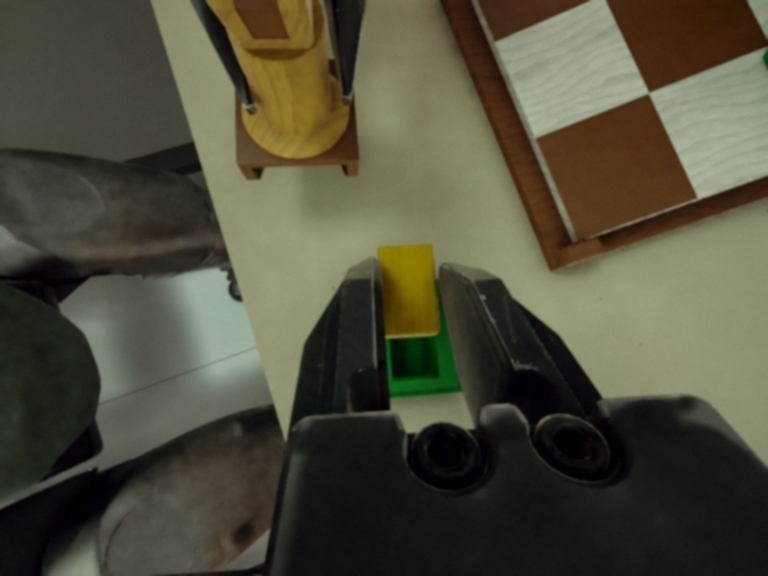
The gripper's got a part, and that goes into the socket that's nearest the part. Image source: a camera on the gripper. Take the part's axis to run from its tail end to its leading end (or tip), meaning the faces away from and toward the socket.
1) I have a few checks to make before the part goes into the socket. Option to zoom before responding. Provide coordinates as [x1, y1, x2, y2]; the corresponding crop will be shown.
[270, 180, 510, 420]
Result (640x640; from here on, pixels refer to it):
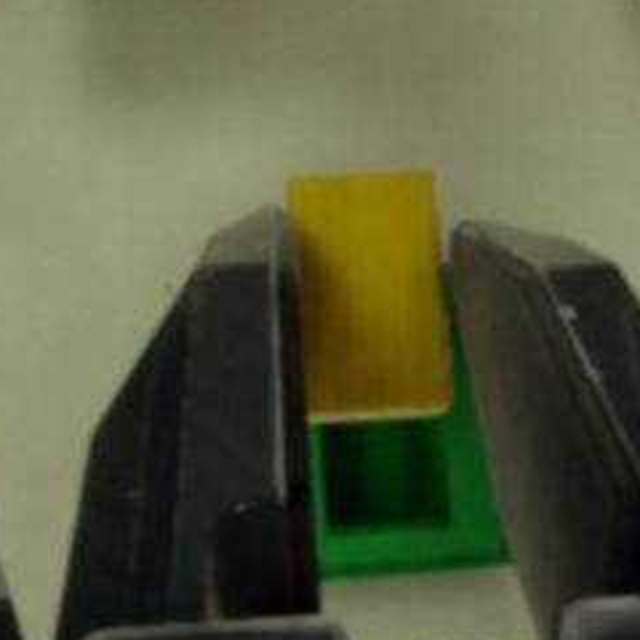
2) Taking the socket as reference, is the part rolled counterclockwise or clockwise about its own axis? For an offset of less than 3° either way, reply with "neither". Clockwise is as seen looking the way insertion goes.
neither
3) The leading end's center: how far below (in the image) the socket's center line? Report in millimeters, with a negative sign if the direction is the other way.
-14.1
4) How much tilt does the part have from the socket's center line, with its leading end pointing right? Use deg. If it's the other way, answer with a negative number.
5
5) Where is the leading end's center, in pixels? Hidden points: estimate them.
(362, 309)
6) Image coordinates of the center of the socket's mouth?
(381, 431)
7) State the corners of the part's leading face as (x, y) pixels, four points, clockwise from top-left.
(290, 206), (421, 199), (438, 415), (301, 422)
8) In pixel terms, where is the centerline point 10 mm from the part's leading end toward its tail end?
(367, 295)
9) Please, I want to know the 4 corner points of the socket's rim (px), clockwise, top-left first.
(310, 335), (435, 328), (453, 528), (325, 539)
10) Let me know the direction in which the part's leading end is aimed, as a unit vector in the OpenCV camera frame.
[0.01, 0.17, 0.99]
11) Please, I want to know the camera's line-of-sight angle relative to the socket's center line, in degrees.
9°
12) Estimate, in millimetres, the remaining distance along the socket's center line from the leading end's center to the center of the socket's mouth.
Can't tell exactly when looking along the axis: probably 17 to 32 mm. A side view would help.
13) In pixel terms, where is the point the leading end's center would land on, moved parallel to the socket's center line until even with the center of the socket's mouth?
(342, 329)
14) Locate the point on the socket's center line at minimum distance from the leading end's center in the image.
(408, 428)
